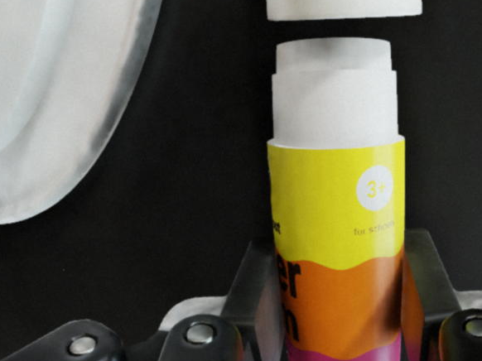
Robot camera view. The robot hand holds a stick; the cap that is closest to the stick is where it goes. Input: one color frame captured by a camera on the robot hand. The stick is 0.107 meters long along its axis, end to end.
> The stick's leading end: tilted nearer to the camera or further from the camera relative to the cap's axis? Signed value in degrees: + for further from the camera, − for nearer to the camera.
13
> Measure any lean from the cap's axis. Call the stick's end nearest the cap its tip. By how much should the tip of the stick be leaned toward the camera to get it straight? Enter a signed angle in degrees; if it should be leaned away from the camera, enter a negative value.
13°
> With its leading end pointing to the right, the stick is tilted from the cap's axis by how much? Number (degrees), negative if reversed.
1
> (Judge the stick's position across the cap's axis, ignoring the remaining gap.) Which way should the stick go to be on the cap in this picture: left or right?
right
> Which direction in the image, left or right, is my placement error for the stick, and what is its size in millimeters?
Left, 3 mm
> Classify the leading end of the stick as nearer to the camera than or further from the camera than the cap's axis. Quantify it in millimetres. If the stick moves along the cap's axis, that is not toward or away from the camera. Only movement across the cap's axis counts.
Hard to tell from this view: probably between 5 mm nearer and 14 mm further. A closer look or another angle would help.
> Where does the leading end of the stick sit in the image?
[333, 42]
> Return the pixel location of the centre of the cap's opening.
[344, 14]
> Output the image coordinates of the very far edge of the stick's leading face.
[334, 48]
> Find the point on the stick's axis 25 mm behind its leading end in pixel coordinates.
[336, 159]
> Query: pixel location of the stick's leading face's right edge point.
[389, 41]
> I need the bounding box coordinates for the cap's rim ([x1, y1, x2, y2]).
[273, 11, 415, 20]
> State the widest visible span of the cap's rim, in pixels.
142
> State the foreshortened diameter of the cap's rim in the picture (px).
6
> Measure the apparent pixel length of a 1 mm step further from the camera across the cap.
0.2
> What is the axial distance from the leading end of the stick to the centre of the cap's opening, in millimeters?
6
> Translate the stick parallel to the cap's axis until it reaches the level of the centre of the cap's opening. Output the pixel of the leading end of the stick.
[331, 14]
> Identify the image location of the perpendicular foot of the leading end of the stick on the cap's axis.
[345, 44]
